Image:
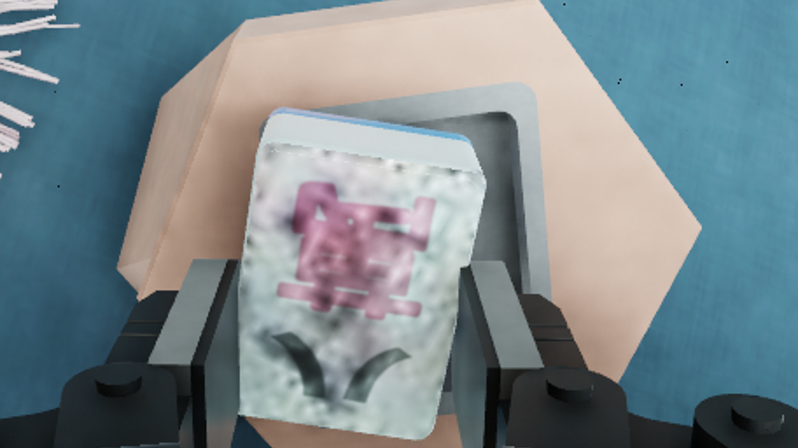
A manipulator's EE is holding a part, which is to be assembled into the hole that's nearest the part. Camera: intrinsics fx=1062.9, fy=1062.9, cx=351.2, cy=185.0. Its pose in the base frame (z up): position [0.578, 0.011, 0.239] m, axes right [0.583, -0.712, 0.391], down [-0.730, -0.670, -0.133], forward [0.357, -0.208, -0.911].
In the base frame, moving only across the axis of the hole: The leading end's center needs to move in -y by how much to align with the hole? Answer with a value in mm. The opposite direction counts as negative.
11

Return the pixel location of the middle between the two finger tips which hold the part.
(346, 338)

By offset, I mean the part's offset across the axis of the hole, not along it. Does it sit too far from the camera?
No.

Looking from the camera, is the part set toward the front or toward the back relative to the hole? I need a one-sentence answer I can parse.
It is set toward the front.

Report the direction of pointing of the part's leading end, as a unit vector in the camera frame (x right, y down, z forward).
[0.01, -0.29, 0.96]

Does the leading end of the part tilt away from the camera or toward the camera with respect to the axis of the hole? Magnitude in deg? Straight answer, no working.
Away, 0.6°

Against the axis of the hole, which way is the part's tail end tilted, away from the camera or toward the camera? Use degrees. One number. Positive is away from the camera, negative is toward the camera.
-0.6

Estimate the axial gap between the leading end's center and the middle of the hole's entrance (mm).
5 mm

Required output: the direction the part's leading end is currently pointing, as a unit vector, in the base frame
[0.56, -0.01, -0.83]

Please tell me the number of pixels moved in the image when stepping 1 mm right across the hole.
6.0

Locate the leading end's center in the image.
(351, 247)

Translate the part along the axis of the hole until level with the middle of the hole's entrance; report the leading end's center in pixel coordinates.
(351, 237)

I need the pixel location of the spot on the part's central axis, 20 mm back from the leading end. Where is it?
(350, 295)

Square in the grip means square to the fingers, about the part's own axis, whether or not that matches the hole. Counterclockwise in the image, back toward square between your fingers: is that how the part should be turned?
Yes

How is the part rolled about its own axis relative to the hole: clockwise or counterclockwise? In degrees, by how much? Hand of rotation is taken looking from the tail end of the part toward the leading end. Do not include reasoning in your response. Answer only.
Clockwise, 16.9°

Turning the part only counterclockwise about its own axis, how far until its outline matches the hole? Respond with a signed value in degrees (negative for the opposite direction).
16.9

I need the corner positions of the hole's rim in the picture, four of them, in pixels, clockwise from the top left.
(281, 139), (515, 108), (540, 381), (324, 406)

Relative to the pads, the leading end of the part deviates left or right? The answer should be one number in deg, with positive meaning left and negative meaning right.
0.1

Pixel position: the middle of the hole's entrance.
(415, 264)

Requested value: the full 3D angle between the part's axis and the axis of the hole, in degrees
0.6°
